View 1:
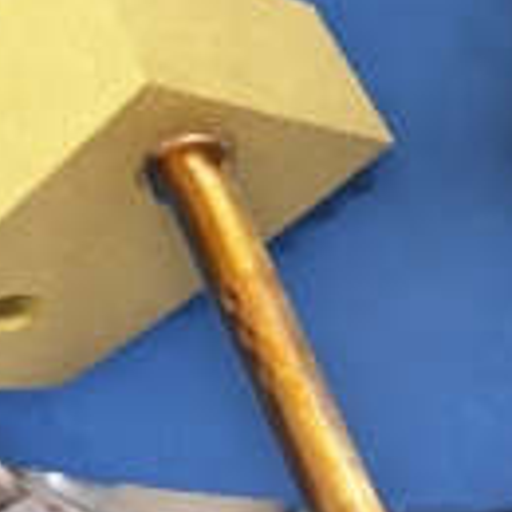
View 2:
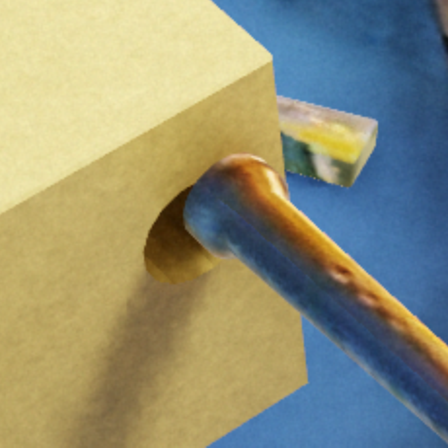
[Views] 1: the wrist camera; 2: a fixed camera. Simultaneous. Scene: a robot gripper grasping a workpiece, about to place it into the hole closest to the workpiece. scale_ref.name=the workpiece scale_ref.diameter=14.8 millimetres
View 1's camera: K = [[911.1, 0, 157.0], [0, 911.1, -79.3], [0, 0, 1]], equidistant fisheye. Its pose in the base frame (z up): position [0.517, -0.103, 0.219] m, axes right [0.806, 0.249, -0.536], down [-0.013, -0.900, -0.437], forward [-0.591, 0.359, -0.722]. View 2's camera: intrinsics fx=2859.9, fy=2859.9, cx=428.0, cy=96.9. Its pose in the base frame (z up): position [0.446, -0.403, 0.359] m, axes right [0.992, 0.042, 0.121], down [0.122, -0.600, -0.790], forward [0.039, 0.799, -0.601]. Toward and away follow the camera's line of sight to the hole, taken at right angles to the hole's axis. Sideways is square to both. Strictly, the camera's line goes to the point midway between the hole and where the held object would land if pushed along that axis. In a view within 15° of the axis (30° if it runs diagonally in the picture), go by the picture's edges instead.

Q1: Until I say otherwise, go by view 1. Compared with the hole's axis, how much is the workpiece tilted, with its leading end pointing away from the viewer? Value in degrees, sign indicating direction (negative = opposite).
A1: 2

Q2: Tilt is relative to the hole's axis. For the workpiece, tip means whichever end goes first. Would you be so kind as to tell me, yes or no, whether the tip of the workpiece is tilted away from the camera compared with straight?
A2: Yes
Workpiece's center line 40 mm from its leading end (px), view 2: [393, 346]
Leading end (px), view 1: [183, 149]
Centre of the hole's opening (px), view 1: [187, 164]
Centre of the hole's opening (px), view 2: [198, 229]

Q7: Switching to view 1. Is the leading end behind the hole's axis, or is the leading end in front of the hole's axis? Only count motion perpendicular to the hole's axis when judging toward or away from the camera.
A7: In front

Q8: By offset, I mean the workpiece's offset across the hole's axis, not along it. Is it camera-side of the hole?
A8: Yes.
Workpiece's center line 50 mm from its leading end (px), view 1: [307, 430]
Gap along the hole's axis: 0.0007 m
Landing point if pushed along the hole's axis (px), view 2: [218, 189]
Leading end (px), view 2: [220, 191]
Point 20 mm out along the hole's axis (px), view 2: [279, 309]
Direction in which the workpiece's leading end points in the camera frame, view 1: [-0.33, -0.65, 0.68]
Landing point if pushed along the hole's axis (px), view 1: [181, 146]
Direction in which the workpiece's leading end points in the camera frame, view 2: [-0.63, -0.50, 0.59]
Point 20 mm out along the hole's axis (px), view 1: [233, 265]

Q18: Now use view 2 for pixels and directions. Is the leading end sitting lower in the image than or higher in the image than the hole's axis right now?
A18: Higher

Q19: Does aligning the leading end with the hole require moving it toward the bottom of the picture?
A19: Yes

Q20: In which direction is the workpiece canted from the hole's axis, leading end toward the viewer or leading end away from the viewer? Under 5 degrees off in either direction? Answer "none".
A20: none
